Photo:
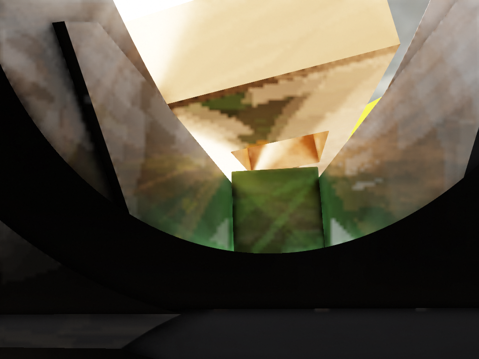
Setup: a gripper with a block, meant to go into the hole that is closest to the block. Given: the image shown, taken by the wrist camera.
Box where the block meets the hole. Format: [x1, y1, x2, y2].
[170, 70, 400, 300]
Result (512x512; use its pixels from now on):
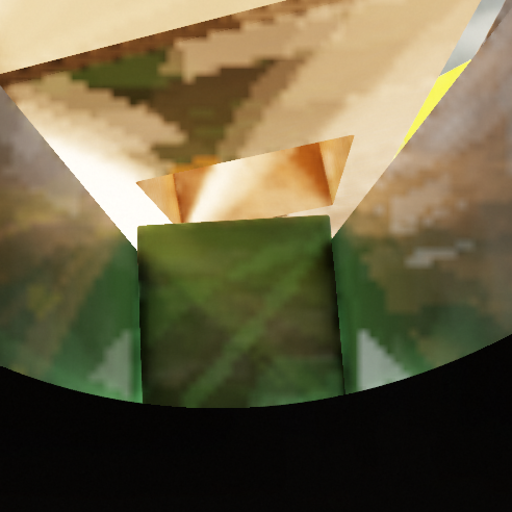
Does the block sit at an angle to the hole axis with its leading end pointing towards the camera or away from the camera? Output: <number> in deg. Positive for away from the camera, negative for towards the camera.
0
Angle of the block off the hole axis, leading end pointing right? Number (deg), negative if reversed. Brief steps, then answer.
Leading end at [230, 242]
20 mm back along its center line: [237, 368]
If it were straight, that would be at [253, 367]
The difference has a component of 15.9 px left
At about 6.45 px/mm, that's 15.9 / 6.45 = 2.5 mm
Its back end leans asin(2.5 / 20) = 7° that way, so its leading end points right
Final answer: +7
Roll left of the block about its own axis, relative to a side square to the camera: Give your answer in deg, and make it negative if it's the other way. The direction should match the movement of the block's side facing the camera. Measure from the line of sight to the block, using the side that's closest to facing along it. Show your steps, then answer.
Across its leading end, its midline runs from [151, 247] to [310, 238]
Square to the camera, that would run from [152, 247] to [311, 238]
So it's rolled about 1° right
Final answer: -1
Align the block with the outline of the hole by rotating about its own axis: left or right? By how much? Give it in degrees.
left, 6°
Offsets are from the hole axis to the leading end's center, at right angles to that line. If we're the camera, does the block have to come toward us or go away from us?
away from us
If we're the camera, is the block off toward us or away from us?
toward us
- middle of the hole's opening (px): [250, 195]
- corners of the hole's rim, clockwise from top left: [134, 181], [354, 134], [332, 205], [183, 234]
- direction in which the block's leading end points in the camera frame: [-0.04, -0.98, 0.17]
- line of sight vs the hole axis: 76°
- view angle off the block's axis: 81°
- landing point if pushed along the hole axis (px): [221, 195]
